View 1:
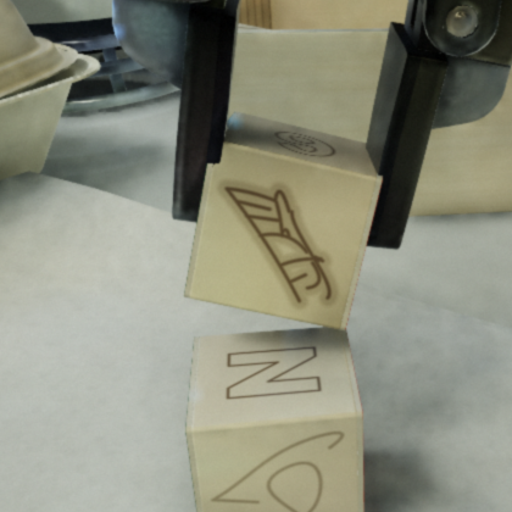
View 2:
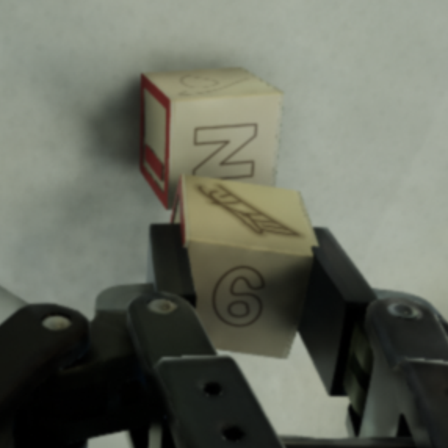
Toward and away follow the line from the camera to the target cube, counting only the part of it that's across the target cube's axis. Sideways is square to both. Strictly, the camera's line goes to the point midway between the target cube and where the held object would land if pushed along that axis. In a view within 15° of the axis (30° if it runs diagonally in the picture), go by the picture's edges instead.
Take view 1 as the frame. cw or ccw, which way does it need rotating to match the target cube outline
ccw
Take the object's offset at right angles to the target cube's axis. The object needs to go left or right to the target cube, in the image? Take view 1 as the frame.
Left
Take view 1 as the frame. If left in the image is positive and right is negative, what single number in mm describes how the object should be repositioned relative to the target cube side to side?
+1.1 mm
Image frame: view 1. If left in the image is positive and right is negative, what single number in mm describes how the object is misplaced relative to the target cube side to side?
-1.1 mm
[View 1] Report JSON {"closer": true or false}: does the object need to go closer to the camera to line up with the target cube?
{"closer": true}
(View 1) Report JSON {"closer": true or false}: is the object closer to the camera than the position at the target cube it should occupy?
{"closer": false}
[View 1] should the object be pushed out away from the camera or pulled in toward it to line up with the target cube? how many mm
pulled in toward the camera, 18.5 mm
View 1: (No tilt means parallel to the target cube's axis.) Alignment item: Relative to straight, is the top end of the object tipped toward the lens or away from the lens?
The top end is tipped 6.5° away from the lens.
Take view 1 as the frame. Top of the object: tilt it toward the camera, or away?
Toward
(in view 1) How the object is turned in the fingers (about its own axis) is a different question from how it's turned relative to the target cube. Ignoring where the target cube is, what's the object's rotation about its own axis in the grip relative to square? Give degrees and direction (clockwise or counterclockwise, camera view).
6.1° clockwise
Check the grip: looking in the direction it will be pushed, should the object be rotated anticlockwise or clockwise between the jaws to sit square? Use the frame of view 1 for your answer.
It should be rotated anticlockwise between the jaws.
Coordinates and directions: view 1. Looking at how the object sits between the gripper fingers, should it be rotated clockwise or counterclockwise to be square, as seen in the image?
Counterclockwise
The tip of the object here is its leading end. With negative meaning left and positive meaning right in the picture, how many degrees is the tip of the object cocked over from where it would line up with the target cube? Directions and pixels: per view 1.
-14.7°
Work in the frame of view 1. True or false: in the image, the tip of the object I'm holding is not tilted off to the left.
False
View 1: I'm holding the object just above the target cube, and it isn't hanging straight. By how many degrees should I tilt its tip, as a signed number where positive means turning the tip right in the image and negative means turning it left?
14.7°
